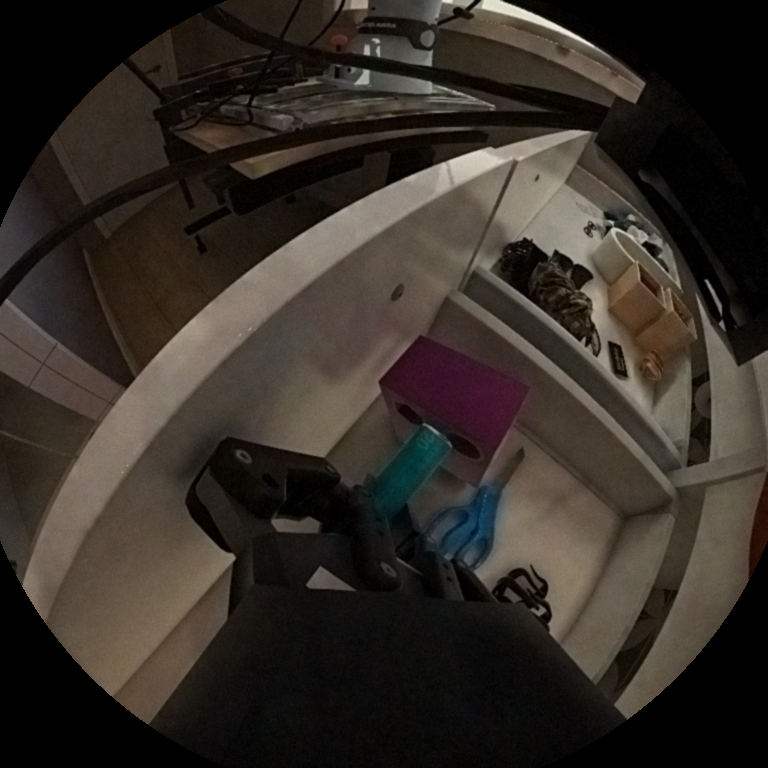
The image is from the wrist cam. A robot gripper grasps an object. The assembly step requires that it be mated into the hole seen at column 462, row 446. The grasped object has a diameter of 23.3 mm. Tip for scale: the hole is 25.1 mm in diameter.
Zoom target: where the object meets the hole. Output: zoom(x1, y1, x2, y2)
zoom(350, 380, 510, 540)
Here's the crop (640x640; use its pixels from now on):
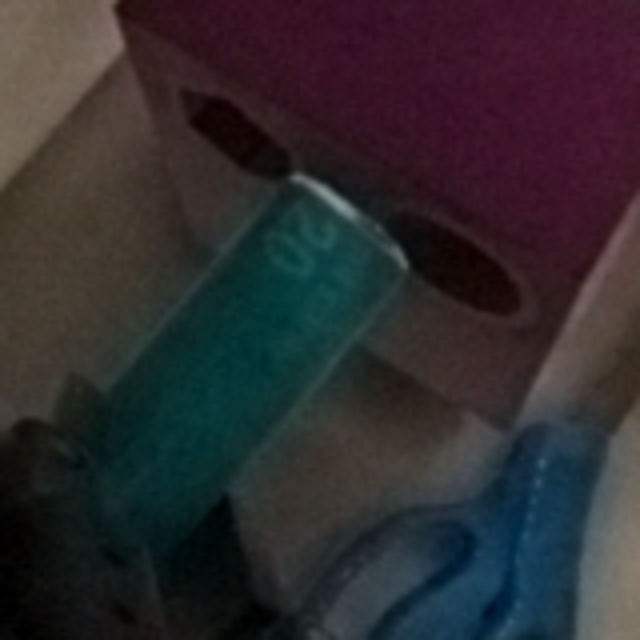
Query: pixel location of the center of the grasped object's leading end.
[353, 215]
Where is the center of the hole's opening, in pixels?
[450, 265]
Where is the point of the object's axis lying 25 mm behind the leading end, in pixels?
[245, 347]
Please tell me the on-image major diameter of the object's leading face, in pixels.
148
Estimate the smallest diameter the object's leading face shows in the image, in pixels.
16
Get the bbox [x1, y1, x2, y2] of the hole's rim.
[380, 211, 521, 315]
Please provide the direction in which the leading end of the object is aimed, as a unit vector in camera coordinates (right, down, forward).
[0.64, -0.76, 0.12]
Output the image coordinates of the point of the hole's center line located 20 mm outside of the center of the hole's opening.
[375, 373]
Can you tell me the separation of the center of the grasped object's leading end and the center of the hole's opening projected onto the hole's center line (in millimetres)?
3.3
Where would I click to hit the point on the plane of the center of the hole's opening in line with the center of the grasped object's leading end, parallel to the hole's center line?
[365, 198]
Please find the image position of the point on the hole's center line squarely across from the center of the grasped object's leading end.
[438, 282]
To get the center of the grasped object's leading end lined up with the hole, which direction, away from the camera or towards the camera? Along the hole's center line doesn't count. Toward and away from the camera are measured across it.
away
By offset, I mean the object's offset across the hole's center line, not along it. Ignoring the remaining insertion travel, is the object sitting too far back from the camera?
No.
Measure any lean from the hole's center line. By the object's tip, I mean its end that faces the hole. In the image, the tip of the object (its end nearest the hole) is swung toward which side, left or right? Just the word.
right
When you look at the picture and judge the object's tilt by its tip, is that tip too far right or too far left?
The tip is too far right.
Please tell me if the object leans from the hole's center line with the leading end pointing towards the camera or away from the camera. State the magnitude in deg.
13.4° towards
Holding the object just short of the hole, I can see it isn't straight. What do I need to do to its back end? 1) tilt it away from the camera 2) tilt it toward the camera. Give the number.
2
